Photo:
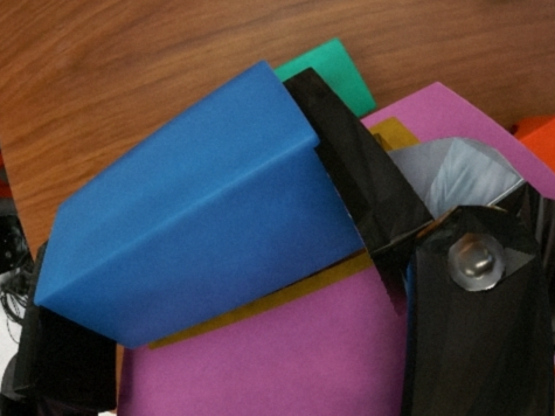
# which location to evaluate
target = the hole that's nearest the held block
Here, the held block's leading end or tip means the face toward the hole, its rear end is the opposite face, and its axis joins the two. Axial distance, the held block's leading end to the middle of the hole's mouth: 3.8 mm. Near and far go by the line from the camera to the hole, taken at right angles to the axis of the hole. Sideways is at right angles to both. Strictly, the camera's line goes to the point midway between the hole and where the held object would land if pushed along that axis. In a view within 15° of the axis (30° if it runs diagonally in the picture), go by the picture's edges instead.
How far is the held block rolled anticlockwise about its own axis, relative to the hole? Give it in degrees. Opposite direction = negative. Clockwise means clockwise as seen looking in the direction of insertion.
+1
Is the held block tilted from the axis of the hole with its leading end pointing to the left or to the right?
Right
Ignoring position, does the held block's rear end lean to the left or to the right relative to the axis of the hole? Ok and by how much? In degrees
5° left
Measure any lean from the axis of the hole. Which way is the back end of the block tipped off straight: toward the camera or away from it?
The back end is tipped toward the camera.
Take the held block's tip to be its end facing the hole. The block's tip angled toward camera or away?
away
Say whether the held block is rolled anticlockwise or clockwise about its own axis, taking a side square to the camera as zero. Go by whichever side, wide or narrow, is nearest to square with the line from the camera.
Clockwise
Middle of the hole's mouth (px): (285,226)
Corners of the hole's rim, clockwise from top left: (176,233), (378,132), (443,212), (171,330)
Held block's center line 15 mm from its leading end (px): (185,220)
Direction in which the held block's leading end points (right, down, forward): [0.56, 0.55, 0.62]
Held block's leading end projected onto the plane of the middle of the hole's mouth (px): (233,264)
